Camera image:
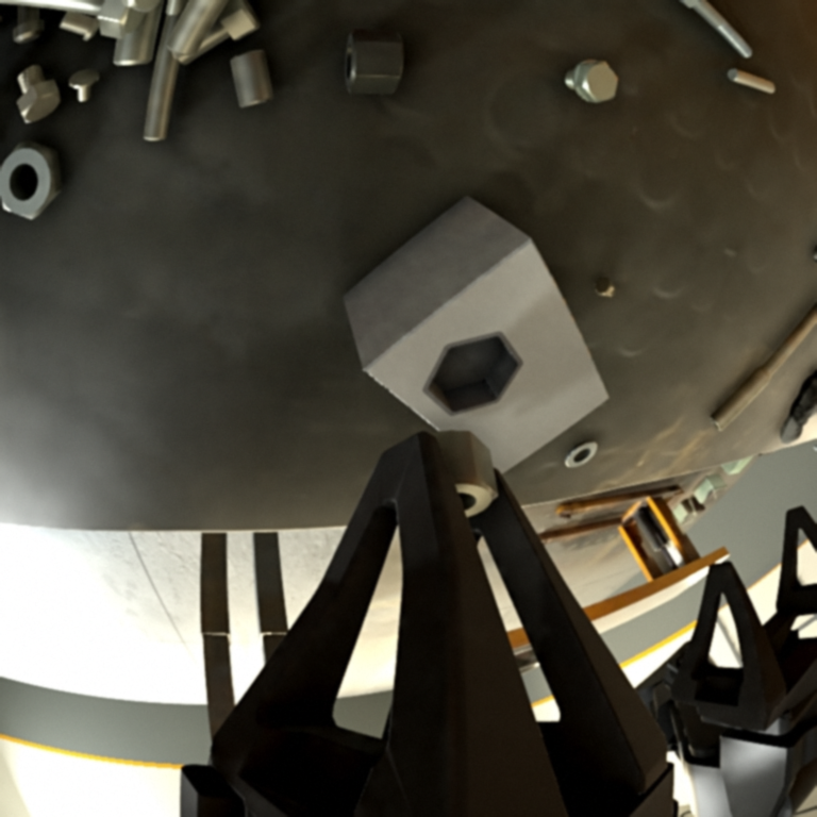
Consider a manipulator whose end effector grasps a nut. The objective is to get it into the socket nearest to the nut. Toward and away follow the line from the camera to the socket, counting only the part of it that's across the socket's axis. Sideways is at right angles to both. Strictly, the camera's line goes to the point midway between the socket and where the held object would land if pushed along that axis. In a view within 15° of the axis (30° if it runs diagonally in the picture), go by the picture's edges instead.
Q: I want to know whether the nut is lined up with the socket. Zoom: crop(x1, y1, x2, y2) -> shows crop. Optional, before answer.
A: crop(310, 280, 580, 550)
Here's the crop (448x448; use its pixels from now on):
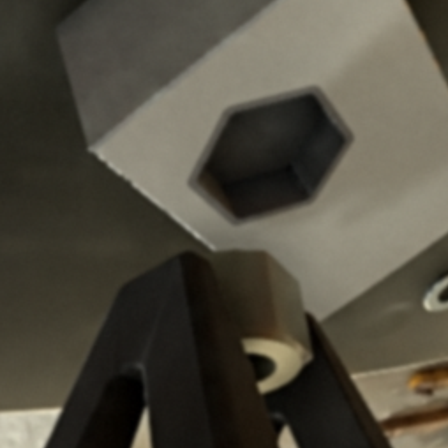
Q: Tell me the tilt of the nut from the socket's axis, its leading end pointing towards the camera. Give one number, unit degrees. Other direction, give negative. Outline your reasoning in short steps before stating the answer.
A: Leading end at (228, 285)
10 mm back along its center line: (235, 348)
If it were straight, that would be at (252, 342)
The difference has a component of 0.6 px further from the camera
At about 4.07 px/mm, that's 0.6 / 4.07 = 0.1 mm
Its back end leans asin(0.1 / 10) = 1° that way, so its leading end points nearer to the camera
So: 1
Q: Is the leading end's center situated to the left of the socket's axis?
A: Yes
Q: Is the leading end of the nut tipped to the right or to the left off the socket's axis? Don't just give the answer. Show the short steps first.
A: Leading end at (228, 285)
10 mm back along its center line: (235, 348)
If it were straight, that would be at (252, 342)
The difference has a component of 18.5 px to the left
At about 7.69 px/mm, that's 18.5 / 7.69 = 2.4 mm
Its back end leans asin(2.4 / 10) = 14° that way, so its leading end points to the right
So: Right
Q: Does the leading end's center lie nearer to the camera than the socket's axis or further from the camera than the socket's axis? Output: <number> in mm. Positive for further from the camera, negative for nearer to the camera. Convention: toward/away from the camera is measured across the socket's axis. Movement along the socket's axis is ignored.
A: 10.9
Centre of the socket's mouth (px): (273, 159)
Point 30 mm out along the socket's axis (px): (375, 336)
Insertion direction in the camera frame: [-0.25, -0.67, 0.70]
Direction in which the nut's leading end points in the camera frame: [-0.04, -0.76, 0.64]
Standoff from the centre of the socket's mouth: 7.0 mm
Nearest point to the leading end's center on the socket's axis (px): (293, 193)
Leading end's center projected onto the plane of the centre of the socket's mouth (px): (213, 250)
